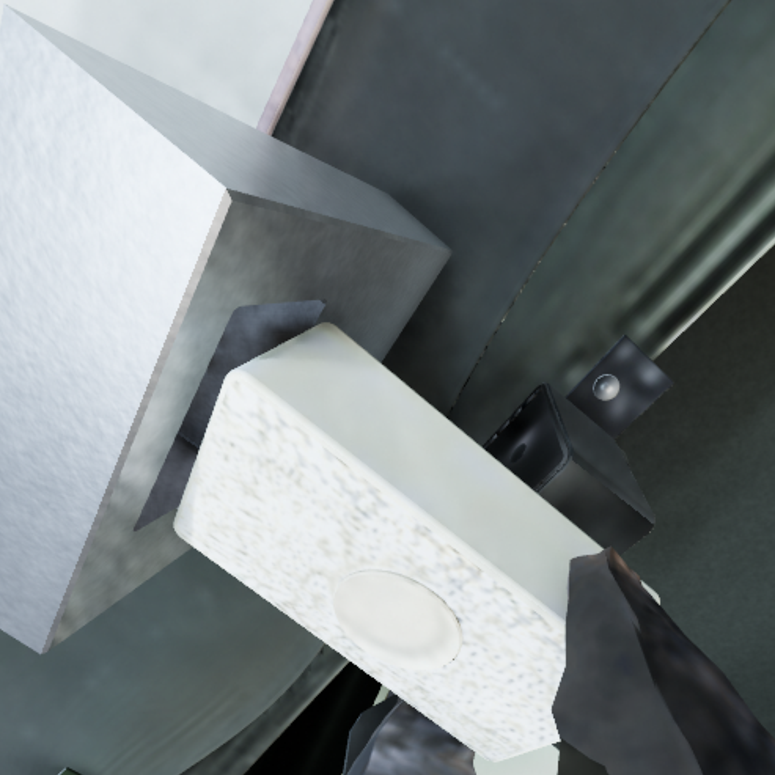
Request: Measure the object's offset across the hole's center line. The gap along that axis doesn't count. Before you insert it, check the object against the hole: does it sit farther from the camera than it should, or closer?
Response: Closer
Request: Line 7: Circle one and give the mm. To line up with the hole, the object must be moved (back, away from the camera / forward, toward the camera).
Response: Back, away from the camera, 3 mm
